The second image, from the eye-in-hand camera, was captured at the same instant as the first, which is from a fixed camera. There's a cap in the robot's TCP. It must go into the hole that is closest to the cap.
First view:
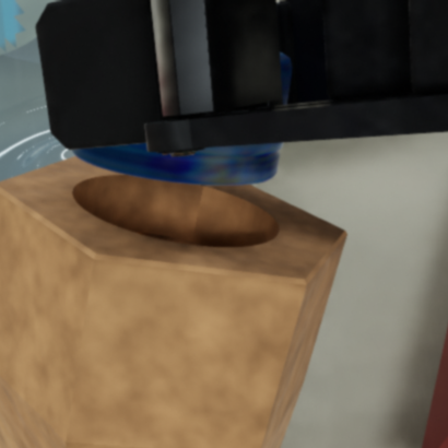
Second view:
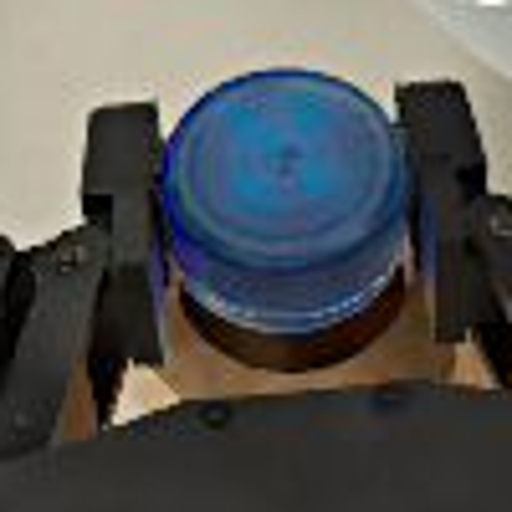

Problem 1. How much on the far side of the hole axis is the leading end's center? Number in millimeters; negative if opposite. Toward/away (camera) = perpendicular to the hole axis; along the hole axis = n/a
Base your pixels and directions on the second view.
2
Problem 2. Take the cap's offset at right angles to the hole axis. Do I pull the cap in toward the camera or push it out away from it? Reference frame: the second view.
Pull it in toward the camera, 2 mm.
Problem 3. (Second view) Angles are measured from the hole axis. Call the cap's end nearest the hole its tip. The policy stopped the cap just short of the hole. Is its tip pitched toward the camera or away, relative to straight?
Its tip is pitched toward the camera.
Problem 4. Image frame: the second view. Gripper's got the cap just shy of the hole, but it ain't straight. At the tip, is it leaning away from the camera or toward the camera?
Toward
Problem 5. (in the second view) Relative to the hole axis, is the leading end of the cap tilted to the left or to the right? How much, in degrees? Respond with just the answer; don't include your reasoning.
1 degree left
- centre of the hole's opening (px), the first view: (176, 207)
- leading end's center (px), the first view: (173, 161)
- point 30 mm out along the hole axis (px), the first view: (216, 2)
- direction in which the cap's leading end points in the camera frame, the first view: [-0.11, 0.91, 0.40]
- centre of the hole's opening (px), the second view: (292, 263)
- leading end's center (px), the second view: (286, 230)
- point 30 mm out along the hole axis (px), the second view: (285, 158)
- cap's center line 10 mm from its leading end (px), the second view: (284, 190)
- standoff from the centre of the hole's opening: 7 mm
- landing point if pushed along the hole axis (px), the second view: (288, 251)
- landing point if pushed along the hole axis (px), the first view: (165, 204)
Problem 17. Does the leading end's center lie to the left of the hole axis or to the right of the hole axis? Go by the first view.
left
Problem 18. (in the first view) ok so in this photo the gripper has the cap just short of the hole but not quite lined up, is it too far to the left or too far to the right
too far to the left
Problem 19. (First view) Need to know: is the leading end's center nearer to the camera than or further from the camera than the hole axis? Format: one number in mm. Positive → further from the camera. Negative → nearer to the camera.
1
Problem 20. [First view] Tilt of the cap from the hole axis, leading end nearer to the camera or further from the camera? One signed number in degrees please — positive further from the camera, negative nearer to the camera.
-3
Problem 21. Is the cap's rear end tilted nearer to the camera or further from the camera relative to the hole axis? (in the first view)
further
